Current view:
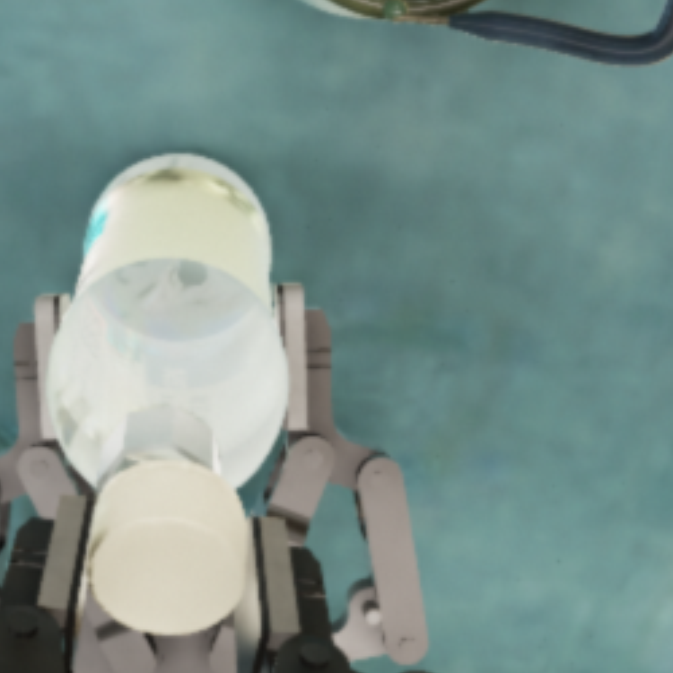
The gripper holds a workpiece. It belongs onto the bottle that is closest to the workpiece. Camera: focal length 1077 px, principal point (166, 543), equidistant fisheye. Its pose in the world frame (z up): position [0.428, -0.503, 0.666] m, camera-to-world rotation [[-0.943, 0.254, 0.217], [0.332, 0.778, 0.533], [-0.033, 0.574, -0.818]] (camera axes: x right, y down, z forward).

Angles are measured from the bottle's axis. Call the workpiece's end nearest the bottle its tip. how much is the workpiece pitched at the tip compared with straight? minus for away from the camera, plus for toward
+5.4°

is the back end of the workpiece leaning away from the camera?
yes

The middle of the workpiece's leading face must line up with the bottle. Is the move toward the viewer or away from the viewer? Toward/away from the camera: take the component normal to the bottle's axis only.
Toward

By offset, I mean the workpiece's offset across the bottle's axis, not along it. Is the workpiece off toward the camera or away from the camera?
away from the camera

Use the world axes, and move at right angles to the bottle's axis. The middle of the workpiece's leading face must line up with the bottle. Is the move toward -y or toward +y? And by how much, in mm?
4.2 mm -y

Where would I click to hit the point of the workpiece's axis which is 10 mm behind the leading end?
(167, 551)

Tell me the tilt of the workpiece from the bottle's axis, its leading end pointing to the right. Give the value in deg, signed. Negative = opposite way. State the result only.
0.2

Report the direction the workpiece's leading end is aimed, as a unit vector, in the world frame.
[-0.04, -0.09, -1.00]

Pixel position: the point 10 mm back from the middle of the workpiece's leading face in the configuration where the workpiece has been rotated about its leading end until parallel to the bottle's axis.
(168, 547)

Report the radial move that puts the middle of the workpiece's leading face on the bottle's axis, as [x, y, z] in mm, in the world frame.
[1.0, -4.2, 0.0]

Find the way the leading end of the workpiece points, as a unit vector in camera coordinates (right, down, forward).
[0.04, -0.65, 0.76]

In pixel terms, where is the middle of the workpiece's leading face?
(169, 518)

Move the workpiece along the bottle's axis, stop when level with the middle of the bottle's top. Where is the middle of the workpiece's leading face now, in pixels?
(170, 511)

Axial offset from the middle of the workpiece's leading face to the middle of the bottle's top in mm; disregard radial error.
2.6 mm

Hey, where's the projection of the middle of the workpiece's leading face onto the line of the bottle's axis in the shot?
(158, 503)

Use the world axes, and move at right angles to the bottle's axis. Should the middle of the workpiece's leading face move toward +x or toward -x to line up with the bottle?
+x

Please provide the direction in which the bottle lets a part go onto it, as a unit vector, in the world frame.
[0.00, 0.00, -1.00]
